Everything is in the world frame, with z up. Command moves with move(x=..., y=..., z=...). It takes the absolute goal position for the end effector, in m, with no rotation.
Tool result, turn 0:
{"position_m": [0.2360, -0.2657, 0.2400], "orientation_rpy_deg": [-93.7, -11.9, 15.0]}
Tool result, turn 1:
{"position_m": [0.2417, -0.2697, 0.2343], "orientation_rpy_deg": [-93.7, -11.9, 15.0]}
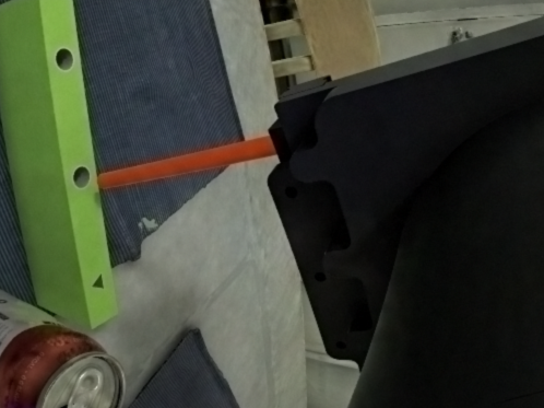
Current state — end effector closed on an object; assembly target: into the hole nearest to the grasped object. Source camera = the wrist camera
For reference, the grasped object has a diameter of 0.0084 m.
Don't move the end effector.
move(x=0.2417, y=-0.2697, z=0.2343)
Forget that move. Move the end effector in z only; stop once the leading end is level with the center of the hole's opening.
move(x=0.2417, y=-0.2697, z=0.2144)
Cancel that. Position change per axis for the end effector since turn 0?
[0.0057, -0.0040, -0.0057]
